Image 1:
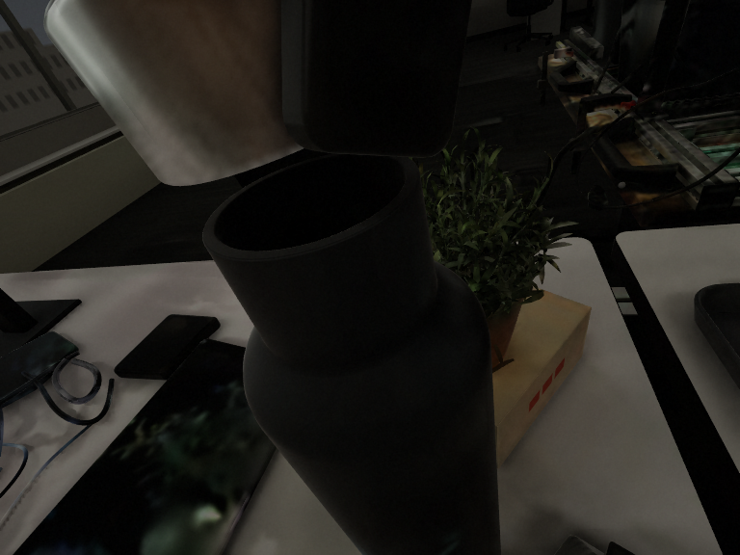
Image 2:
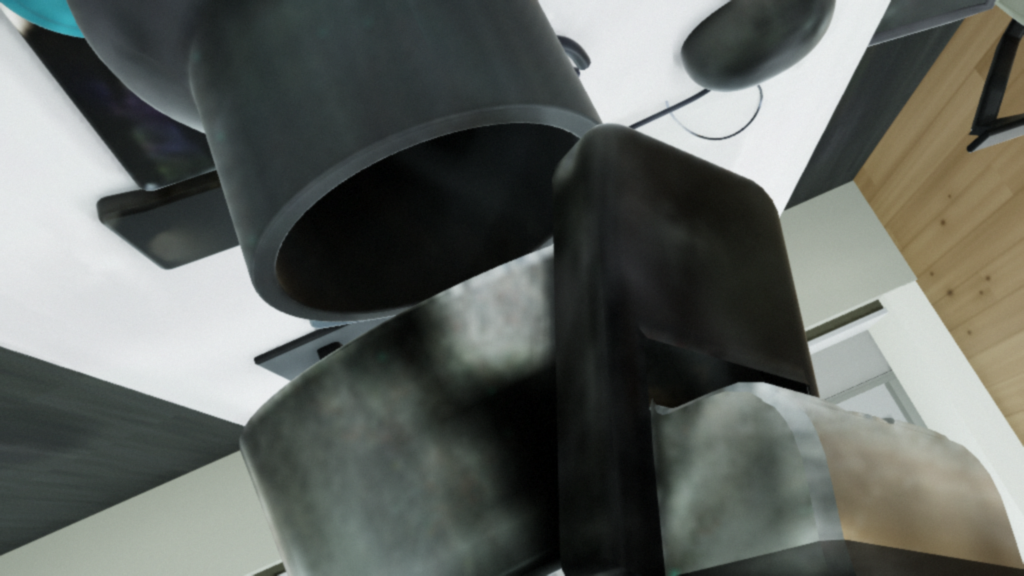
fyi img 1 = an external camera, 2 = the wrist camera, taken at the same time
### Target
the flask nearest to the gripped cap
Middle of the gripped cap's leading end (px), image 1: (299, 108)
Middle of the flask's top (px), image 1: (309, 193)
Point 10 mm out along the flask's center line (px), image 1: (293, 148)
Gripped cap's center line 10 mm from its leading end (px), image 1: (273, 49)
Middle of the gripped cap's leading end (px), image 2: (479, 343)
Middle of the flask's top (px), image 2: (443, 232)
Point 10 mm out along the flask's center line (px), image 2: (471, 300)
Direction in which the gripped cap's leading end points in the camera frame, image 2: [-0.43, -0.87, 0.23]
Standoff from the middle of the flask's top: 16.7 mm
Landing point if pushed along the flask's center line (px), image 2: (429, 223)
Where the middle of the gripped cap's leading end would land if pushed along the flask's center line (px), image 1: (326, 189)
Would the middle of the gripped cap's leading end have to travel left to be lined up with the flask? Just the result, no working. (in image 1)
Yes
